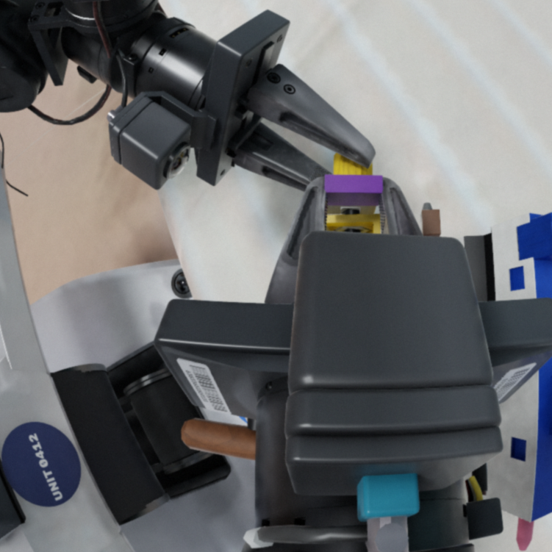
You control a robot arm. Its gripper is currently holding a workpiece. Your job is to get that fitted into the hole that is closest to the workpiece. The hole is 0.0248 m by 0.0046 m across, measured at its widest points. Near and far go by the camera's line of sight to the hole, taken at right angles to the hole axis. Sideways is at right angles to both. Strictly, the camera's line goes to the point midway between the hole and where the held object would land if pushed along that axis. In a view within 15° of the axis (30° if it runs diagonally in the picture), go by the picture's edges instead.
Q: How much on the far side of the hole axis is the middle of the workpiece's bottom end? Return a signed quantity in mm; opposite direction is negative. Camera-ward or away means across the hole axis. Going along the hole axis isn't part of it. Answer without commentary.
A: +5.6
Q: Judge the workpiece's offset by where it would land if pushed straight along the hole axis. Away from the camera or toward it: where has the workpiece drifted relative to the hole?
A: Away from it
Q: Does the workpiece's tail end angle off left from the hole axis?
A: No
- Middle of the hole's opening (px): [349, 228]
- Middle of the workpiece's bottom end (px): [349, 212]
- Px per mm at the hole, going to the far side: 1.8
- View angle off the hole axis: 16 degrees
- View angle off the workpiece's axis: 16 degrees
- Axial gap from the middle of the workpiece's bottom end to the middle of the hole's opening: 7.4 mm
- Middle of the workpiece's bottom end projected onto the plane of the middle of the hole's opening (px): [351, 216]
